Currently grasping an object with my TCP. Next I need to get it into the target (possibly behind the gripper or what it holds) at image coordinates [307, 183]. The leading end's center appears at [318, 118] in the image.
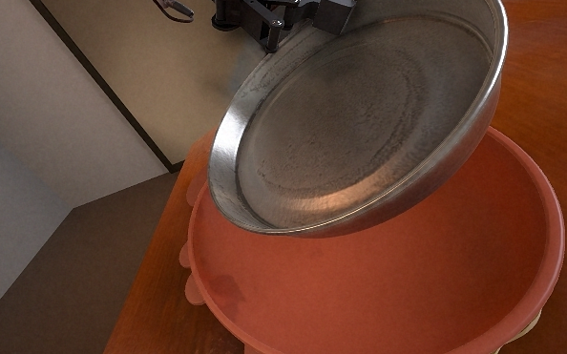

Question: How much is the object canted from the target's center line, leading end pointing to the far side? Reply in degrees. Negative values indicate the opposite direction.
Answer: 7

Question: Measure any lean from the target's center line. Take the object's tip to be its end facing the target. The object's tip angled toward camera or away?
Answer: away

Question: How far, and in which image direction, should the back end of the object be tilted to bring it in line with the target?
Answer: 18° to the right

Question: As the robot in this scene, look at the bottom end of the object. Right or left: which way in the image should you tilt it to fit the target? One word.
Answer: left

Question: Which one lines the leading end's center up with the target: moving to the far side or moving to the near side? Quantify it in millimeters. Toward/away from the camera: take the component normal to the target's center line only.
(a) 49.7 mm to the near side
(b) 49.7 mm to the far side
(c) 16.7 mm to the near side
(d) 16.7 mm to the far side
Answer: c

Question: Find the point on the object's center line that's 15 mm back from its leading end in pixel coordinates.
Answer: [301, 102]

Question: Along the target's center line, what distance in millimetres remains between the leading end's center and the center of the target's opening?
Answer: 24.6 mm

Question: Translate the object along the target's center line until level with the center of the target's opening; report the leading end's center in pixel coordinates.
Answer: [334, 151]

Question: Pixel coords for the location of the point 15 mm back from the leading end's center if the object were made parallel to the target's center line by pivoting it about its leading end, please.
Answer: [308, 95]
